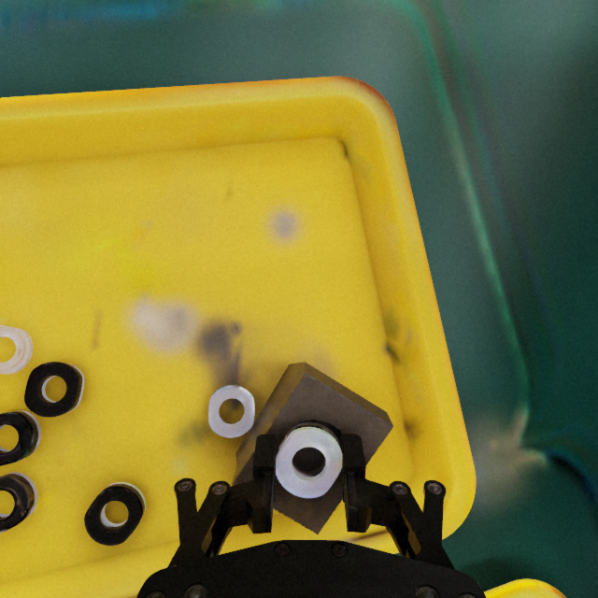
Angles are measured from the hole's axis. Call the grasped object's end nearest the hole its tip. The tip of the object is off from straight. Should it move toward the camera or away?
toward
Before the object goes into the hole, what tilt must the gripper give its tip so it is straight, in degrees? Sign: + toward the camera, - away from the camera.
+7°
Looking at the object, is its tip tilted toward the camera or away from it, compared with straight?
away
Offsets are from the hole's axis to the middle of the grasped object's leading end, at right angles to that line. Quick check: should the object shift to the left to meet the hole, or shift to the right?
It should shift to the right.
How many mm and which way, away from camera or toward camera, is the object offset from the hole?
4.0 mm toward the camera.
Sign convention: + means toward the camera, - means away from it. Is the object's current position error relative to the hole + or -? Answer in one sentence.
The error is +.
